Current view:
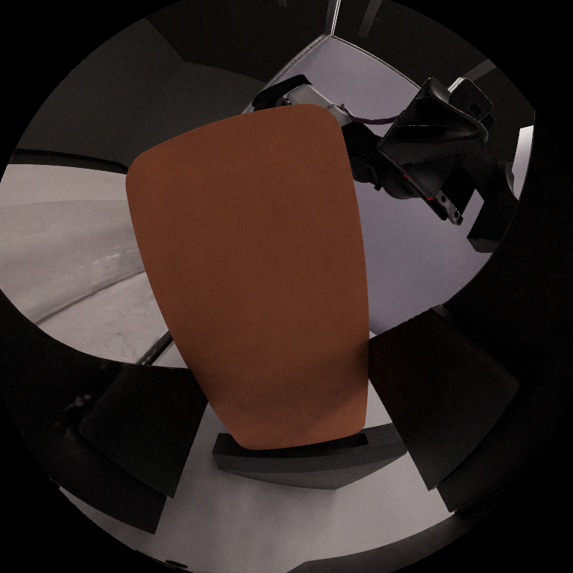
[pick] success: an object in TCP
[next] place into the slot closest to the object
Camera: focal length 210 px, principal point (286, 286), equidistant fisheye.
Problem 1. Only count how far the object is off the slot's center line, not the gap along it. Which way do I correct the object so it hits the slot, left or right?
right

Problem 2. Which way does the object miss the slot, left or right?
left

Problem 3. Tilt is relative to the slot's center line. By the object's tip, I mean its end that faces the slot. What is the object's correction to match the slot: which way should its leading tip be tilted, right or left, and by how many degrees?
Left, 9 degrees

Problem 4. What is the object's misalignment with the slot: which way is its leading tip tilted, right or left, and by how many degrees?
Right, 9 degrees

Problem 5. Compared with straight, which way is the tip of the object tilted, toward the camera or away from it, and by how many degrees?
Away from the camera, 9°
